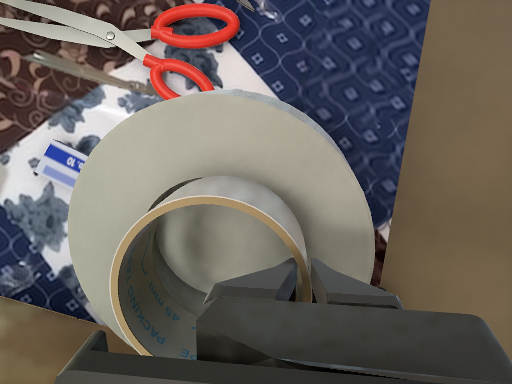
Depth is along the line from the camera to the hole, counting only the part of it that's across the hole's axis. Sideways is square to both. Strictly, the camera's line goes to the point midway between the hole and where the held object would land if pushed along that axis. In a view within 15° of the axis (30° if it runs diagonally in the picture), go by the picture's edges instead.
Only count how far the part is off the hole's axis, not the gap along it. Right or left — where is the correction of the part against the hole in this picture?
Left
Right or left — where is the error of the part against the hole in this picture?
Right
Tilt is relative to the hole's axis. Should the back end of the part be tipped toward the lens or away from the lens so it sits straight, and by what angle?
Away from the lens, 5.4°
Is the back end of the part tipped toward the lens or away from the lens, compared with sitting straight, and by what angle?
Toward the lens, 5.4°
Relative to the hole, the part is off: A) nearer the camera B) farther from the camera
A
